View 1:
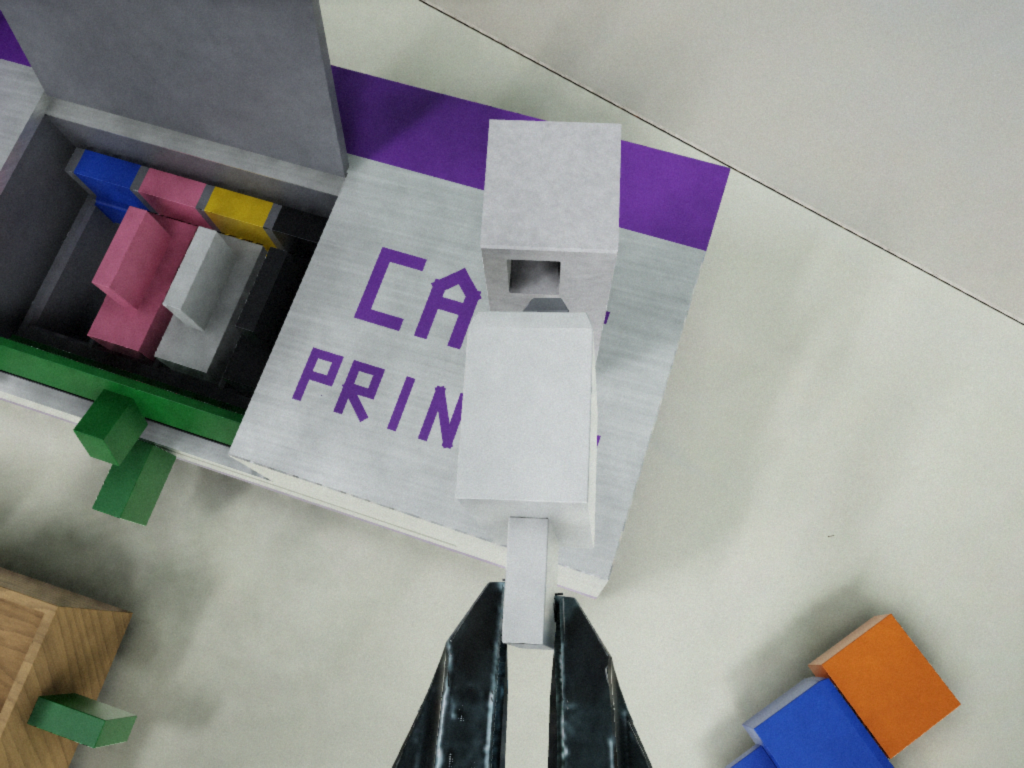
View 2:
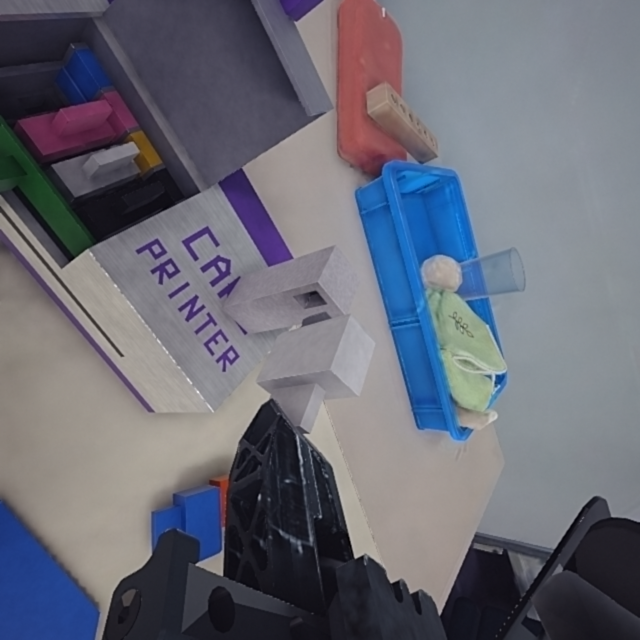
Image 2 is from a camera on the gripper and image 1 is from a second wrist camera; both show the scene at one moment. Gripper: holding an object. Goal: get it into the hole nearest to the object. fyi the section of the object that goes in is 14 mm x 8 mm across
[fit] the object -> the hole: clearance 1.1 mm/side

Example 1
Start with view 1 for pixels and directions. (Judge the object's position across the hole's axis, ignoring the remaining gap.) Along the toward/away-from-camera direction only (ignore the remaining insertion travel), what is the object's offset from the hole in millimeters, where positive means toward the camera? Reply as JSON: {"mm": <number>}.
{"mm": 9}
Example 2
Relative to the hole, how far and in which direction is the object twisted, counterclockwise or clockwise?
It's twisted 4° counterclockwise.
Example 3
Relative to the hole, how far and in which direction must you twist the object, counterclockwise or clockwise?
Twist it 4° clockwise.
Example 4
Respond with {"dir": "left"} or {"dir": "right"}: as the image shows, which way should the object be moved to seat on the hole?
{"dir": "left"}
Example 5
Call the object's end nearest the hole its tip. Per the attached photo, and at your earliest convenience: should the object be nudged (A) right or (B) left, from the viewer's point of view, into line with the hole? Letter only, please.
B
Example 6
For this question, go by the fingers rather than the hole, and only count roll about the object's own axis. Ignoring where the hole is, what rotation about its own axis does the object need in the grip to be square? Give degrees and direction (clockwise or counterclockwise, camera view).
5° clockwise
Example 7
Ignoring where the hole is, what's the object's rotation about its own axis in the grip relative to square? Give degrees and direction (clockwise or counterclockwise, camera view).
5° counterclockwise
